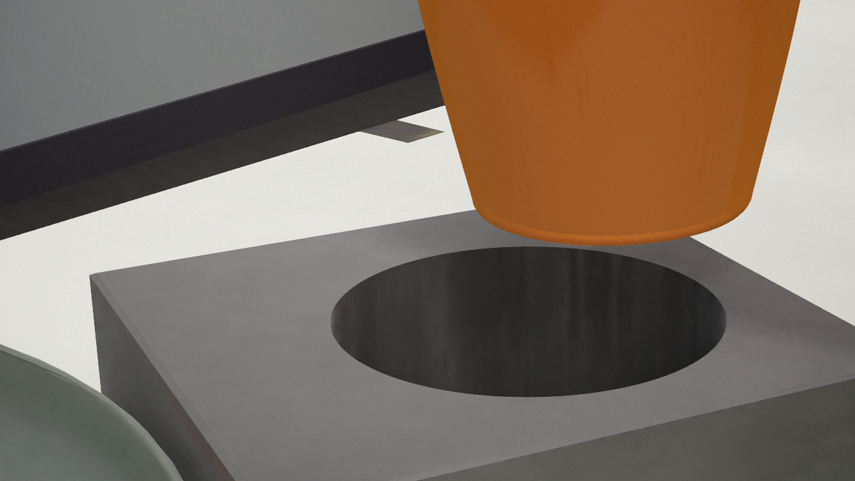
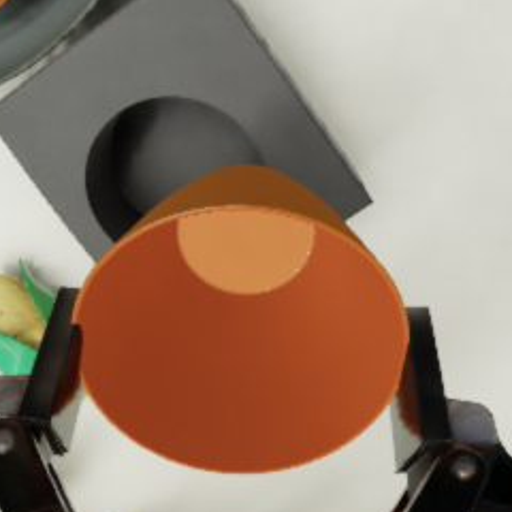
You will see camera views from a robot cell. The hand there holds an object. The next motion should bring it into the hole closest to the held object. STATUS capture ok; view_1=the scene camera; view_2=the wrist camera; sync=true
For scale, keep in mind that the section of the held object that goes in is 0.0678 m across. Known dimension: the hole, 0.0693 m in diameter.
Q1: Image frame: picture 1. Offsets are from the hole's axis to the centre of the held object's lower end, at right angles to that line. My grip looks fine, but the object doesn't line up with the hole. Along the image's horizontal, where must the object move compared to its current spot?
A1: To the left of it.
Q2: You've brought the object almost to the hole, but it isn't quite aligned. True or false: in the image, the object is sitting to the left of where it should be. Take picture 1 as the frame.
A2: False
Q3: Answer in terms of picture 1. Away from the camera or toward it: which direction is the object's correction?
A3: Toward the camera.
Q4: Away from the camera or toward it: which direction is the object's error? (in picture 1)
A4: Away from the camera.
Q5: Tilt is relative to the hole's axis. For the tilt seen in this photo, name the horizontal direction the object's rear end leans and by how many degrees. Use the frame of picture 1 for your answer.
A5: Left, 1.7°
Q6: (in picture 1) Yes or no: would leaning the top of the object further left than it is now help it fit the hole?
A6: no
